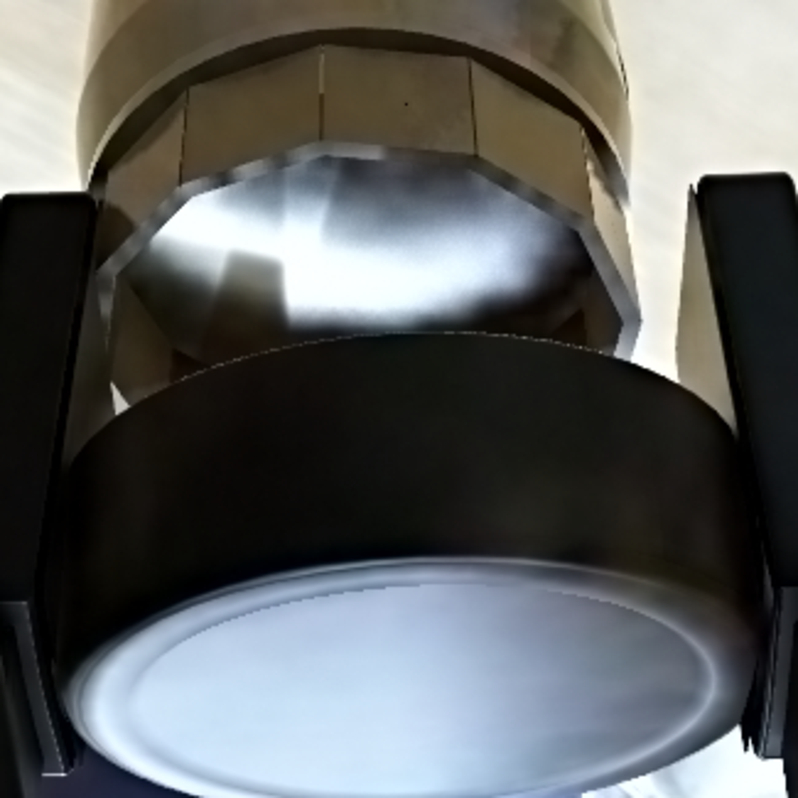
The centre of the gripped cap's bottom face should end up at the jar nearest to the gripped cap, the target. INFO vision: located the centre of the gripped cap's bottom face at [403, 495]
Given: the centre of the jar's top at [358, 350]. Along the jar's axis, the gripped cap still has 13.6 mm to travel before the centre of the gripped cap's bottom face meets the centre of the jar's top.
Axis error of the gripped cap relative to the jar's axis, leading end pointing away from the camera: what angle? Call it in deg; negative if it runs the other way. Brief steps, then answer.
If it were straight, the gripped cap would be seen about 51° from end-on
It's seen about 63° from end-on
Its tail end leans 63 - 51 = 12° away from the camera, so its leading end points towards the camera
=> -12

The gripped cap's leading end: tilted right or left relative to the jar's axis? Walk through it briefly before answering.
Leading end at [403, 495]
10 mm back along its center line: [412, 632]
If it were straight, that would be at [408, 617]
The difference has a component of 4.3 px right
At about 14.9 px/mm, that's 4.3 / 14.9 = 0.3 mm
Its tail end leans asin(0.3 / 10) = 2° that way, so its leading end points left
=> Left
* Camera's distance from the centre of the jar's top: 16.1 cm
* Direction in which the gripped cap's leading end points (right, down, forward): [-0.03, -0.73, 0.68]
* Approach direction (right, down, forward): [0.00, -0.58, 0.81]
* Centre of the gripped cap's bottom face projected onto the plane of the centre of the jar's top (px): [399, 350]
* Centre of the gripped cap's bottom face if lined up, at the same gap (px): [360, 495]
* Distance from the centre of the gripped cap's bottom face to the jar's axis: 3.1 mm
